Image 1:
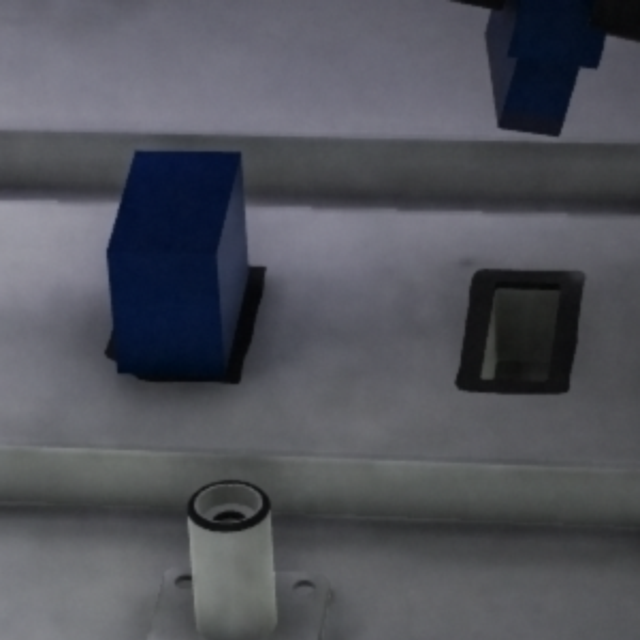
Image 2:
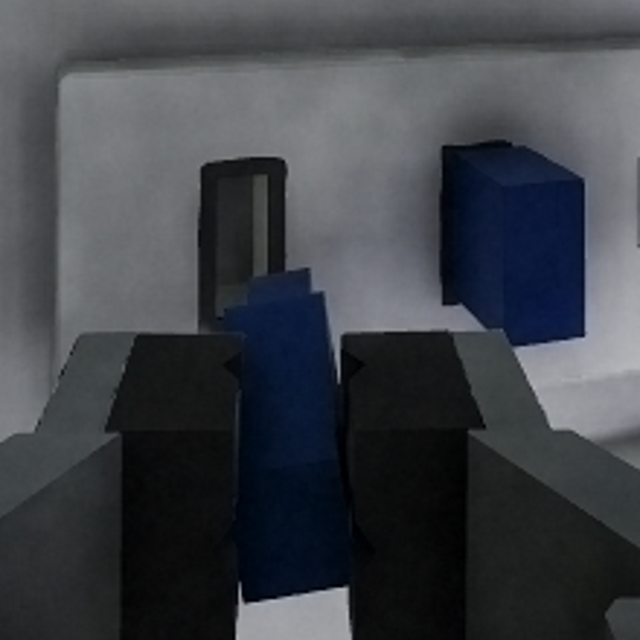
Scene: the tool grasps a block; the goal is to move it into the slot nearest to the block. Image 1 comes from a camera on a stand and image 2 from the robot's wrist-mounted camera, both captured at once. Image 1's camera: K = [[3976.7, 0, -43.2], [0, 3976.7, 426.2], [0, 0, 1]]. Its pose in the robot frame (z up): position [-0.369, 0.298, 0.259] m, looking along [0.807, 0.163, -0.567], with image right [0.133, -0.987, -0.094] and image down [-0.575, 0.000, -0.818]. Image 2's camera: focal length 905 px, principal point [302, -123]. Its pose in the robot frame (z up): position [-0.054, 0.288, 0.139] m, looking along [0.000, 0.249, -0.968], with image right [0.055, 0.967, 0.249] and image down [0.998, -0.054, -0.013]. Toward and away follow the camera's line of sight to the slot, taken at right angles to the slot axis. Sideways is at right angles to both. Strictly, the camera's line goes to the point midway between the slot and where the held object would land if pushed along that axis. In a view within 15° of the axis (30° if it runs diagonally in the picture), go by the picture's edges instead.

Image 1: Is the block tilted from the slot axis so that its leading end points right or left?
left
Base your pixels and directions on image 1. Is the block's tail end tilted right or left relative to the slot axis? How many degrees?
right, 14°
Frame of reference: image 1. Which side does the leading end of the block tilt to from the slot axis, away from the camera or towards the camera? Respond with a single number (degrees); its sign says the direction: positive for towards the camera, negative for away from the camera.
-2
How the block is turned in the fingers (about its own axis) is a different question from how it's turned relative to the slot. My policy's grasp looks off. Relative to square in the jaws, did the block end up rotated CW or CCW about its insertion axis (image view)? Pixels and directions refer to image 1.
CCW
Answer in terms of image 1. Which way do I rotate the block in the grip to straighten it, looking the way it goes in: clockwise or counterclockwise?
clockwise
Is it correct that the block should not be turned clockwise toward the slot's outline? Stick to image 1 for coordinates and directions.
No
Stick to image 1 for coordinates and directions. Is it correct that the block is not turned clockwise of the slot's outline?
Yes
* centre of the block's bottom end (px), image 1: [521, 84]
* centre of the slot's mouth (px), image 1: [520, 330]
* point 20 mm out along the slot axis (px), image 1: [518, 174]
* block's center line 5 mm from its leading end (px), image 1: [532, 44]
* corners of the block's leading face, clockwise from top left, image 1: [484, 33], [544, 41], [559, 137], [497, 128]
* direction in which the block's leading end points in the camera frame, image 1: [-0.15, 0.78, 0.61]
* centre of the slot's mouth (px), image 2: [242, 246]
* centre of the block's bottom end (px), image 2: [293, 359]
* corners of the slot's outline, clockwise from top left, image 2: [216, 178], [269, 174], [268, 314], [215, 320]
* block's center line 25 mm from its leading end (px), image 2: [291, 522]
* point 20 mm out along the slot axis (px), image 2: [274, 312]
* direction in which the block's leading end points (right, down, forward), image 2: [0.00, 0.03, 1.00]
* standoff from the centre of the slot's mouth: 31.2 mm
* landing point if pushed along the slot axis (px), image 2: [239, 246]
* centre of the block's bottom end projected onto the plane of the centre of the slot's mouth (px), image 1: [525, 331]
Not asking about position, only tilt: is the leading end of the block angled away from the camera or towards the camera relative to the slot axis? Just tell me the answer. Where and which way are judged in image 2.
away
